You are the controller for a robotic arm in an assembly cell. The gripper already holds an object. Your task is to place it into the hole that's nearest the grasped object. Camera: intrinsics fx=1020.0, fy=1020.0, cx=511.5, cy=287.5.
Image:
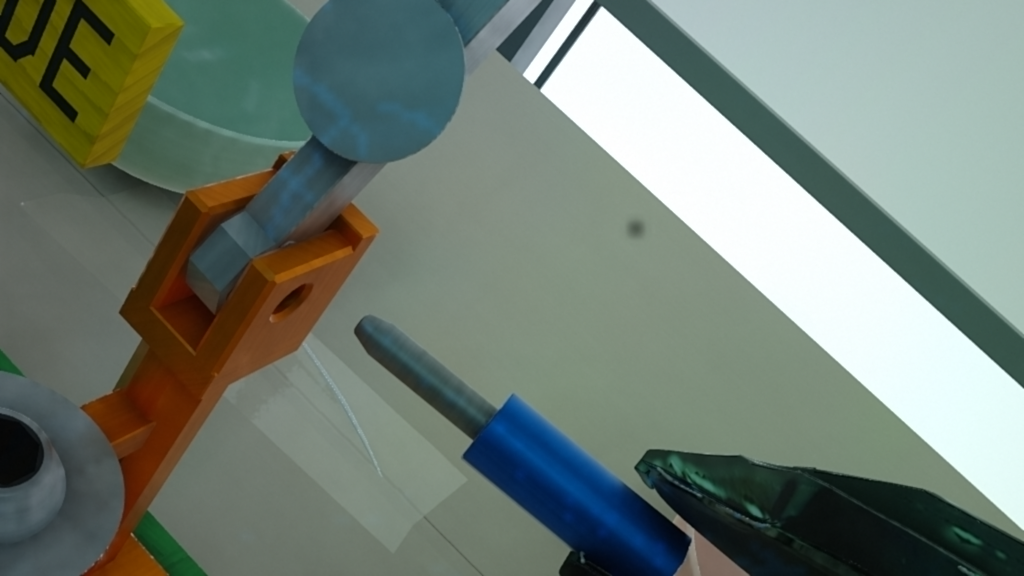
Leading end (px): x=360, y=322
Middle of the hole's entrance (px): x=291, y=301
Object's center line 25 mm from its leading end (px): x=489, y=428
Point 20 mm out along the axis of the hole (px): x=386, y=400
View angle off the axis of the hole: 74°
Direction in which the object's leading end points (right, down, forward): [-0.78, -0.63, 0.06]
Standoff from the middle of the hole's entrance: 8 mm
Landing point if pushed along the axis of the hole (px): x=325, y=286
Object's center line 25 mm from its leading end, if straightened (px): x=476, y=442
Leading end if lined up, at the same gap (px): x=327, y=339
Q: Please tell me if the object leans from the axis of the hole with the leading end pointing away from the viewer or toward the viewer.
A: Toward
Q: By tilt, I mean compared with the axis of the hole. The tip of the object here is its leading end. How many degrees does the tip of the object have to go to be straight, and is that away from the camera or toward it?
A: 4°, away from the camera
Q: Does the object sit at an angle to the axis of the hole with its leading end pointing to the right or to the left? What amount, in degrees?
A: 7° left
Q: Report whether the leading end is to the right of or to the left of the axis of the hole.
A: Right
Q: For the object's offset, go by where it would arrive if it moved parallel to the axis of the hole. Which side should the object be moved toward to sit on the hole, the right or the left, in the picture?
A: left
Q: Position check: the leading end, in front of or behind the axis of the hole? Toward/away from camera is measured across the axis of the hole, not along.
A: Behind
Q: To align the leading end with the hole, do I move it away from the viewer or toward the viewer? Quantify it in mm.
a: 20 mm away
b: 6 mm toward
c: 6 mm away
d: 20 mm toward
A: b
